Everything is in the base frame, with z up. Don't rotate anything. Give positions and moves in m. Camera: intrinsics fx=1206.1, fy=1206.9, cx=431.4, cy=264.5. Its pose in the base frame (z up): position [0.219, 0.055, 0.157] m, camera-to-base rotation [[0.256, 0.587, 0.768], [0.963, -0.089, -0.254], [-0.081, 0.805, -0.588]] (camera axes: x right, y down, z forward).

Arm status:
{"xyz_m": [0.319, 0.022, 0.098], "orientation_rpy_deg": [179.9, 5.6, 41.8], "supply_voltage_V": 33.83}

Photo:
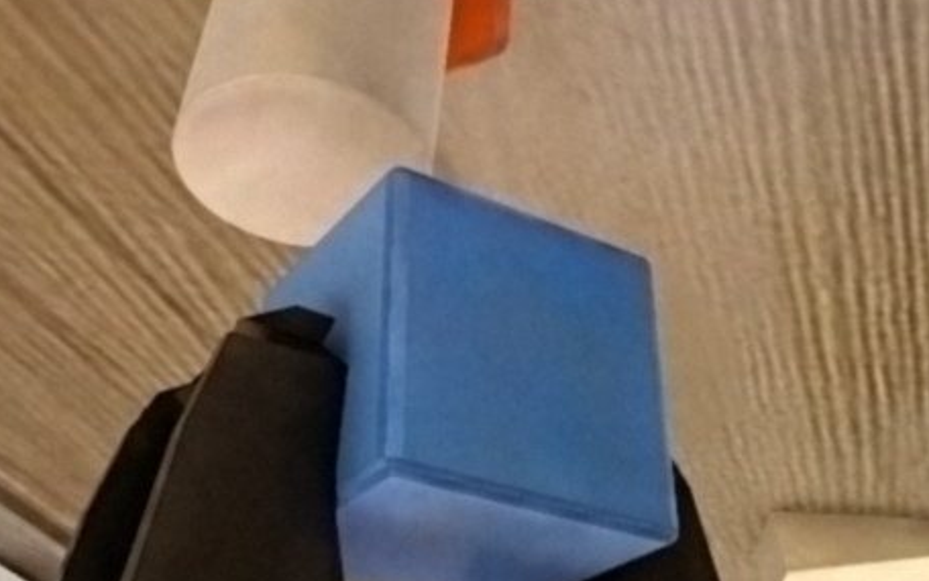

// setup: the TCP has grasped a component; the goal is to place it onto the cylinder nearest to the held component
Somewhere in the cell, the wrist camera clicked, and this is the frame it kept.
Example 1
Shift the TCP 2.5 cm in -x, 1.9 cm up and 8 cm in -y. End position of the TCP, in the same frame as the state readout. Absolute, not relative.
[0.294, -0.058, 0.117]
